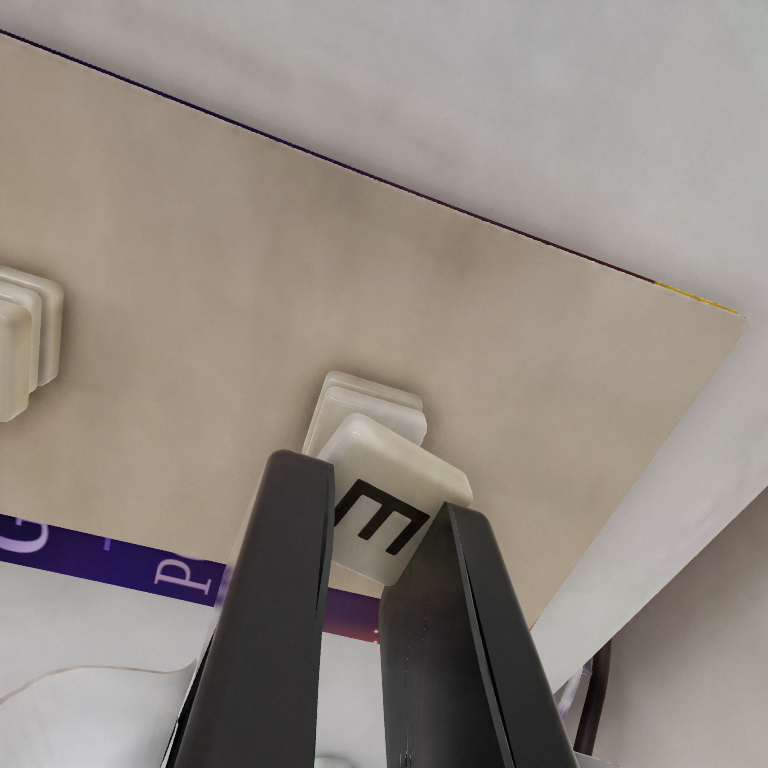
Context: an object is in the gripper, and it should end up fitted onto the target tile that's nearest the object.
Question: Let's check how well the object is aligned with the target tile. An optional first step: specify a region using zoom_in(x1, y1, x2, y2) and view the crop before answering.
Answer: zoom_in(170, 230, 590, 650)
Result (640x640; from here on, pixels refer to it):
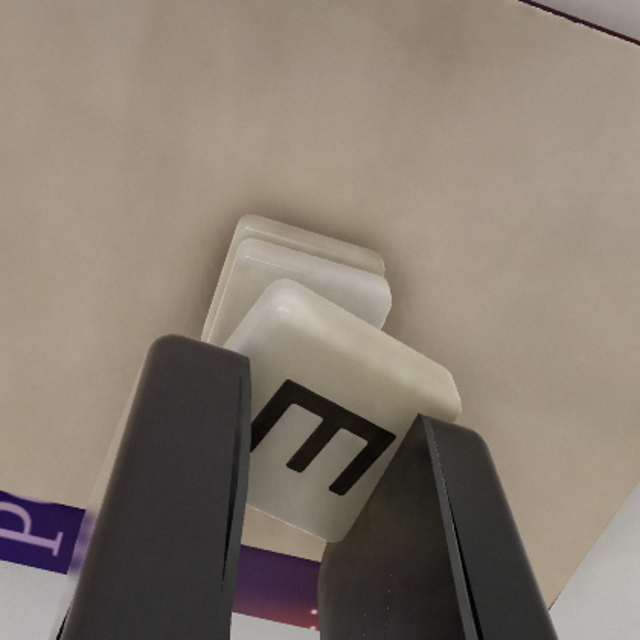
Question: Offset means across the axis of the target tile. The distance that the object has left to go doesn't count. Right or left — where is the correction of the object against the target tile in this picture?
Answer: Left
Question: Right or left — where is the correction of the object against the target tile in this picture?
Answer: Left
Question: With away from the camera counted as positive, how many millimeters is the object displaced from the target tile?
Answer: -7.7 mm
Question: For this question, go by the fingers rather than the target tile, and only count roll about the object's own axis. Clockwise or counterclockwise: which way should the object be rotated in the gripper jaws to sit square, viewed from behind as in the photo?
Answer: Counterclockwise
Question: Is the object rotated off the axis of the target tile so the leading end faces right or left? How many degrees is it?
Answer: left, 2°
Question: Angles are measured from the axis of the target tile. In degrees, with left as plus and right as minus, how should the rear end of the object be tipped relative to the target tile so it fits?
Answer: +2°
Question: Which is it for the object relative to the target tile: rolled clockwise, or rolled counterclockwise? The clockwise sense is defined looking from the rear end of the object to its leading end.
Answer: clockwise
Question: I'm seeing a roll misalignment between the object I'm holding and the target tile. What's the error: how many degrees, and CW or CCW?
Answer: 16° CW
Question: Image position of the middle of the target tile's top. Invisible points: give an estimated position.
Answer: (293, 342)
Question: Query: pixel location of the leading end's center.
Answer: (309, 400)
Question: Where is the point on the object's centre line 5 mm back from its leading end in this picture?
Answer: (311, 439)
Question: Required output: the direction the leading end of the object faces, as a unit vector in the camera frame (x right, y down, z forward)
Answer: [-0.06, -0.43, 0.90]
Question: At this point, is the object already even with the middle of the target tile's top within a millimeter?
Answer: no
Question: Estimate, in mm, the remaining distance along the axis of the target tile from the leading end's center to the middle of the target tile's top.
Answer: 20.7 mm
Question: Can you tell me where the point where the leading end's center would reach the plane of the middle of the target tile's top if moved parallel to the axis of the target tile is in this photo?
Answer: (307, 287)
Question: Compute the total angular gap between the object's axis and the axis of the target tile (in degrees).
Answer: 2°
